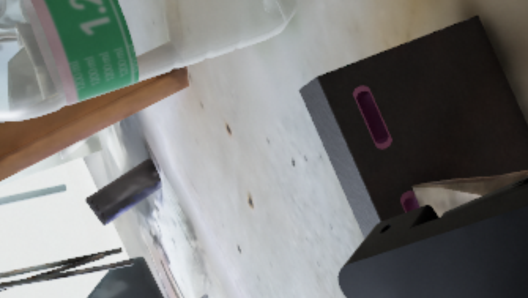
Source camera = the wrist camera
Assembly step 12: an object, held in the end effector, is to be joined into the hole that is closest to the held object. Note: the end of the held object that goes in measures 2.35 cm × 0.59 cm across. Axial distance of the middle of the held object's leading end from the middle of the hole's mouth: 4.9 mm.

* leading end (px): [422, 210]
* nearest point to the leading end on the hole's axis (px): [424, 222]
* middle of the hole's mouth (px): [419, 223]
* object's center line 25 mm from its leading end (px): [456, 205]
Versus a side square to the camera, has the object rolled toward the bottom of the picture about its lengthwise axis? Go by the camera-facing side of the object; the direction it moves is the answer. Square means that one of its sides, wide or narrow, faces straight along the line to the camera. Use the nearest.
yes
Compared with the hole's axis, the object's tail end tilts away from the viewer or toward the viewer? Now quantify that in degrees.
away, 7°
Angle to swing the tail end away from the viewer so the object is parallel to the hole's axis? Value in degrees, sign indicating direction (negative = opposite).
-7
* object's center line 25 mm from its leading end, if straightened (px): [450, 206]
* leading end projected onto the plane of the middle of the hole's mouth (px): [417, 211]
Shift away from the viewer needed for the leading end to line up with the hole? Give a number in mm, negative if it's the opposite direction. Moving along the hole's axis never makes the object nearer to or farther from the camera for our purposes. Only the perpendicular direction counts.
0.6
